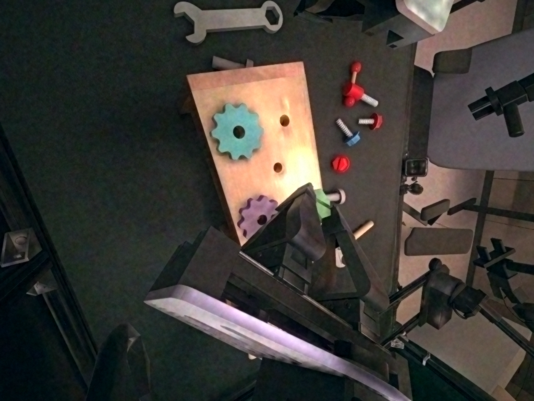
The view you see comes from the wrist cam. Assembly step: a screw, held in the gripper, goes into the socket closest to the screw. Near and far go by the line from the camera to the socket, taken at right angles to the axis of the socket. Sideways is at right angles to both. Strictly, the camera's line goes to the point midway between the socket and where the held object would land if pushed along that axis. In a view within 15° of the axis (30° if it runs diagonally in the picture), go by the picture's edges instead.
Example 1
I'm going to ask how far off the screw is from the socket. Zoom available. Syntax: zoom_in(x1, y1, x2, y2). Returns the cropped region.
zoom_in(230, 170, 330, 270)
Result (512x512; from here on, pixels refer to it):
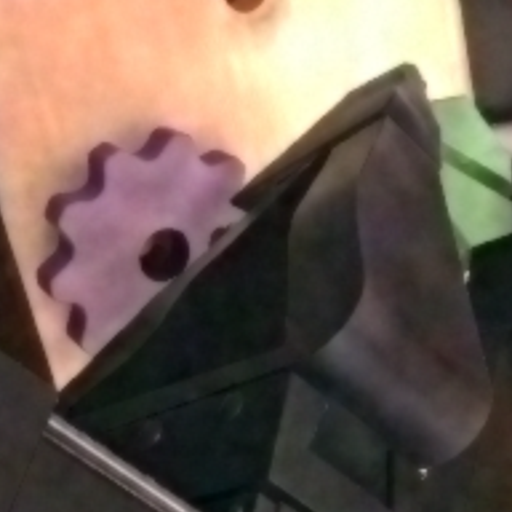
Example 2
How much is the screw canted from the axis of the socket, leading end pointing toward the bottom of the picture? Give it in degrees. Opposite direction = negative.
33
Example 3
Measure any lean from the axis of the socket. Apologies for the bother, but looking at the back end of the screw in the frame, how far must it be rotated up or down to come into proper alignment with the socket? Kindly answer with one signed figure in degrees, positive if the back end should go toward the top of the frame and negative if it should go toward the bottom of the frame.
-33°
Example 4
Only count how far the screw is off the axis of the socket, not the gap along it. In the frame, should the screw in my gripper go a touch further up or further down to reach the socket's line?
down
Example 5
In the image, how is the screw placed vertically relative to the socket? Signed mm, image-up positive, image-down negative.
+6.7 mm
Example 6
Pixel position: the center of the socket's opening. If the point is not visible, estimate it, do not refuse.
[165, 255]
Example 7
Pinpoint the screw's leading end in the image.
[224, 253]
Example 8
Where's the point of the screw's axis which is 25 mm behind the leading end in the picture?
[316, 220]
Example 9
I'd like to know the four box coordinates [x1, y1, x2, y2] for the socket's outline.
[140, 228, 189, 282]
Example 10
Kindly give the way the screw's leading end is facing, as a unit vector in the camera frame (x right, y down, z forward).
[-0.65, 0.31, 0.70]
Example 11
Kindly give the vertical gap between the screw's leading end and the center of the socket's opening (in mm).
21.3 mm
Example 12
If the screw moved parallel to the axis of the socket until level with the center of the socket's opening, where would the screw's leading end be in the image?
[176, 226]
